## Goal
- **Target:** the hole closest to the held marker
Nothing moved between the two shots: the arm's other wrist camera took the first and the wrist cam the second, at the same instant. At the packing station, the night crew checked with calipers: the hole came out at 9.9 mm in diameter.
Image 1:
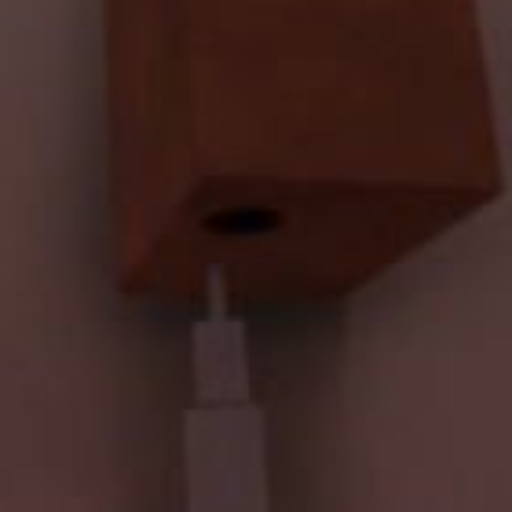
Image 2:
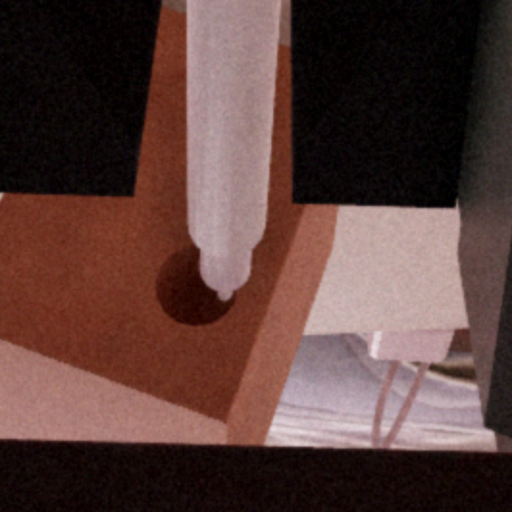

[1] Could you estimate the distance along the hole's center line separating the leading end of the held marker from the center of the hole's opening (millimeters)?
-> 6.0 mm
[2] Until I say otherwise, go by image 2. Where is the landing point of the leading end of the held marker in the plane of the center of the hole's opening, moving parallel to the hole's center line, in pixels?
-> (224, 318)
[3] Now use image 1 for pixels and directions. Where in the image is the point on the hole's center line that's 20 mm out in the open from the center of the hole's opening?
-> (255, 394)
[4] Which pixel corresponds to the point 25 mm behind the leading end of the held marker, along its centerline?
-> (227, 494)
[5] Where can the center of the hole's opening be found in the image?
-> (243, 221)
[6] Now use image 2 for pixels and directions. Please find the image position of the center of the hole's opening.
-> (197, 285)
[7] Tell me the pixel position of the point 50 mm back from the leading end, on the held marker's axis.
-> (233, 19)
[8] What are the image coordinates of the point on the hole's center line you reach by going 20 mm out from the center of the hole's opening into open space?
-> (195, 205)
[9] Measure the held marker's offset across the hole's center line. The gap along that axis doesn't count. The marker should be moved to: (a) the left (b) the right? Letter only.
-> a
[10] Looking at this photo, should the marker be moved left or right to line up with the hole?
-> It should be moved left.
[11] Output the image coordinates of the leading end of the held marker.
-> (224, 296)
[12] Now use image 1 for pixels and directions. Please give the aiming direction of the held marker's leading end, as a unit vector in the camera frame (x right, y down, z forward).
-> [-0.05, -1.00, 0.08]
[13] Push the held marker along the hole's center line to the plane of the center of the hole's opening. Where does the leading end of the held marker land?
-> (212, 213)
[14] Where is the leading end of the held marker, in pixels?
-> (215, 265)
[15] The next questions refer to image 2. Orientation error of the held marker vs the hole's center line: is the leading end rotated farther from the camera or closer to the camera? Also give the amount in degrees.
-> closer, 4.5 deg
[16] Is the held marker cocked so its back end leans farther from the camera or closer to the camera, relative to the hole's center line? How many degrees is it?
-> farther, 4.5 deg
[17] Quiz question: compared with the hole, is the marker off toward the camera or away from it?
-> Toward it
